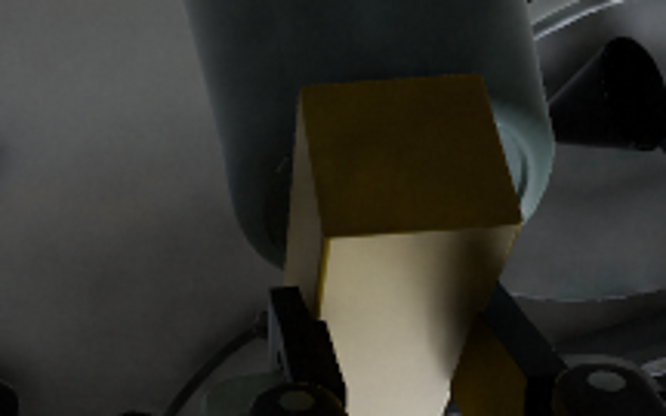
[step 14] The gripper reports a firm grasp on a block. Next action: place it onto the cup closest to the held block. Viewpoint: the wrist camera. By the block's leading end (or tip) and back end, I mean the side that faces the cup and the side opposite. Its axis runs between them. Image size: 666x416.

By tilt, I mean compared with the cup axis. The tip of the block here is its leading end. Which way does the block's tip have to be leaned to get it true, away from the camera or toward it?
Away
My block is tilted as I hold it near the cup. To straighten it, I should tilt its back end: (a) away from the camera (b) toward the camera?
b
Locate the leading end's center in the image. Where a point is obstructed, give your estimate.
[360, 236]
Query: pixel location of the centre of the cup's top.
[393, 197]
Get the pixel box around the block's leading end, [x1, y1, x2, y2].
[277, 69, 482, 349]
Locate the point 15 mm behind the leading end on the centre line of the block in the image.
[374, 308]
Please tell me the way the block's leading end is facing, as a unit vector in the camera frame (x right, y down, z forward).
[-0.08, -0.85, 0.52]
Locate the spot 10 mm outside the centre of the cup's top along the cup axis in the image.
[402, 239]
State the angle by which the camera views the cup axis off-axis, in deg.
49
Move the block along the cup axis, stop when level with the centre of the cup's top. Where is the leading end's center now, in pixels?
[355, 207]
